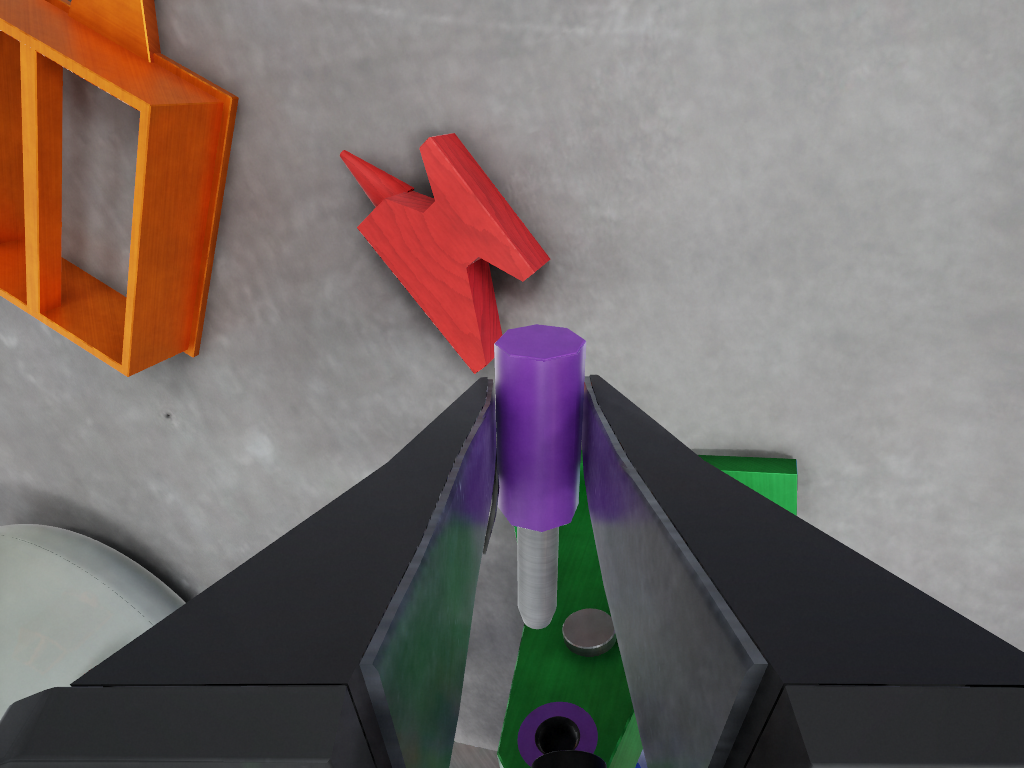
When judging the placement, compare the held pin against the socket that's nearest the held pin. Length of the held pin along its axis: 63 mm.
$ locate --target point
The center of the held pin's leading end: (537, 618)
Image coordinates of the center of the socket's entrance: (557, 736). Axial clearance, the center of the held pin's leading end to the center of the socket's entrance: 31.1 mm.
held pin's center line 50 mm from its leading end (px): (539, 409)
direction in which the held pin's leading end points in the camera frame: [0.01, 0.89, 0.45]
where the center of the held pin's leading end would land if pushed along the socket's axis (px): (558, 725)
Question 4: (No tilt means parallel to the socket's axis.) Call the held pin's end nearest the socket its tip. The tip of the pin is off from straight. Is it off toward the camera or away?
away
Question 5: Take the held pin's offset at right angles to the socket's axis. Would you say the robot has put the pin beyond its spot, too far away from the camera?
Yes
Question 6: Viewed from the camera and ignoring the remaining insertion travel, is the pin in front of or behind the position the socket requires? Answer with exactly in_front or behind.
behind
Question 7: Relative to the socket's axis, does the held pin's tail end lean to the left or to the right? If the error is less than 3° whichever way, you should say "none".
right
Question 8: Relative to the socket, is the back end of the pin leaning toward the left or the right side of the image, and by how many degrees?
Toward the right side, 9 degrees
